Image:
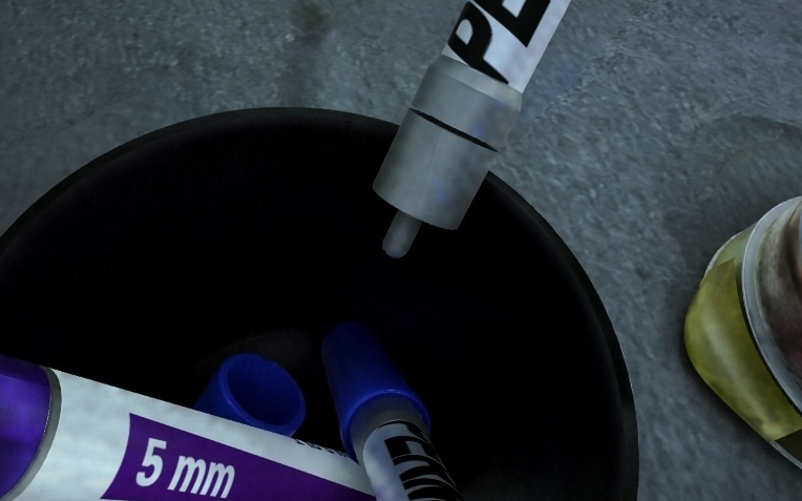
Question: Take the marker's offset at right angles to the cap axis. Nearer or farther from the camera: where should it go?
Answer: farther
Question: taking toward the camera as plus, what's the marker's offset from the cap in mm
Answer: +5.0 mm
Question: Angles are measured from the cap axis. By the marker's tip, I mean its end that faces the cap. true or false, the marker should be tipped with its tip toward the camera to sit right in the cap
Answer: false
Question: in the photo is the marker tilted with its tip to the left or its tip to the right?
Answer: right
